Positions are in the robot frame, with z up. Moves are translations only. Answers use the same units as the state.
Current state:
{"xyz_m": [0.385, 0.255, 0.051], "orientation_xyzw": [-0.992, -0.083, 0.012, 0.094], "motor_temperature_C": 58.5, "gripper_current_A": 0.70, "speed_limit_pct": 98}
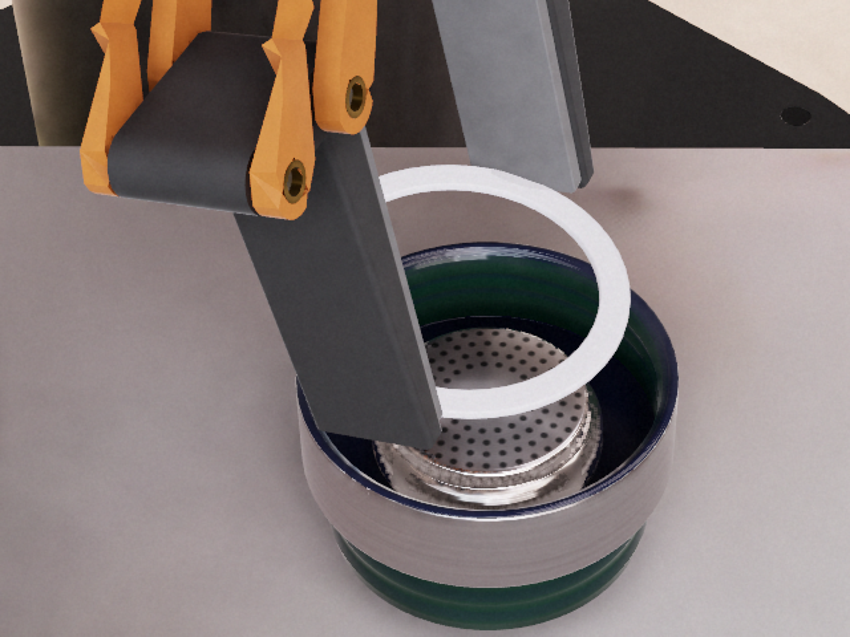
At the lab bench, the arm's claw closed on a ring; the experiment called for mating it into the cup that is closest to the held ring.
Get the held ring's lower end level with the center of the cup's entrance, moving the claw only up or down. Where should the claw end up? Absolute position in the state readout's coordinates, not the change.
[0.385, 0.255, 0.032]
